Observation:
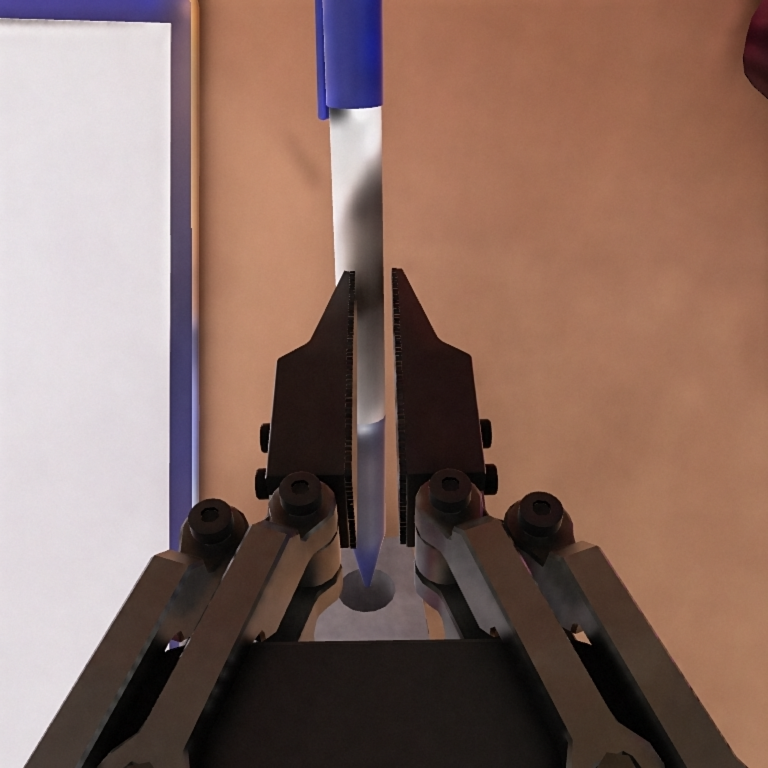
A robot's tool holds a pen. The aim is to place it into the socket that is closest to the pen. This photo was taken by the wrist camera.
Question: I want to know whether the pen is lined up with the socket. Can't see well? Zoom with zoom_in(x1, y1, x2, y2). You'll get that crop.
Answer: zoom_in(260, 440, 450, 630)
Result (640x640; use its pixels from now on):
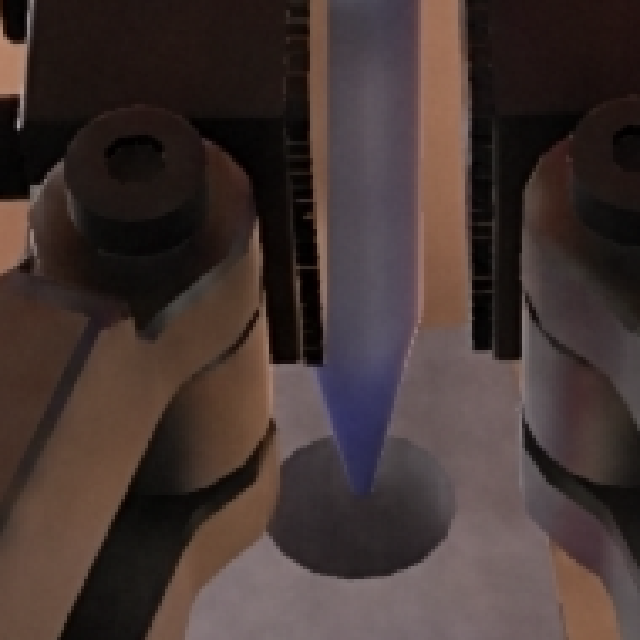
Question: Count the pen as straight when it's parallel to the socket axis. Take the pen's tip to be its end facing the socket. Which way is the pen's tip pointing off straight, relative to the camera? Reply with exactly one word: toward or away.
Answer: toward
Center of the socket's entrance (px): [359, 503]
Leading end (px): [362, 489]
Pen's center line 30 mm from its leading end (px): [353, 138]
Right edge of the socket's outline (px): [457, 499]
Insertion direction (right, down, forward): [0.01, 0.82, 0.57]
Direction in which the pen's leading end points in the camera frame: [0.01, 0.90, 0.44]
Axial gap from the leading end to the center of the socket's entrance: 1.5 mm
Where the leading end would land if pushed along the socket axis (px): [362, 503]
